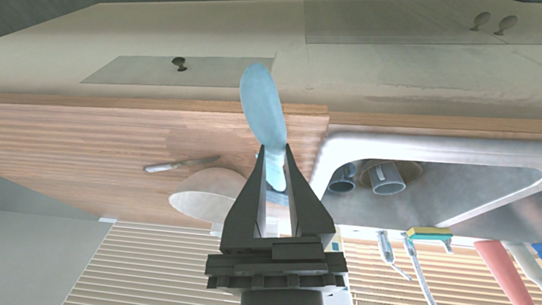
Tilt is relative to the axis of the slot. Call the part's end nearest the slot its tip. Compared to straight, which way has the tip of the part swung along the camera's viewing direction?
Away from the camera

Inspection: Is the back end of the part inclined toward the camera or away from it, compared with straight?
The back end is inclined 15° toward the camera.

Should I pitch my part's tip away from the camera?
No.

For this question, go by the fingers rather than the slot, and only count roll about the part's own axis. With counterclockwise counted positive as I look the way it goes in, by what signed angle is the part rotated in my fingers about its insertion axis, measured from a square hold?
-23°

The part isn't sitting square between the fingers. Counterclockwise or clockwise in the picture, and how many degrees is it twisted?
Clockwise, 23°

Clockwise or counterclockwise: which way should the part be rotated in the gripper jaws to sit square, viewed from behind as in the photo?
Counterclockwise
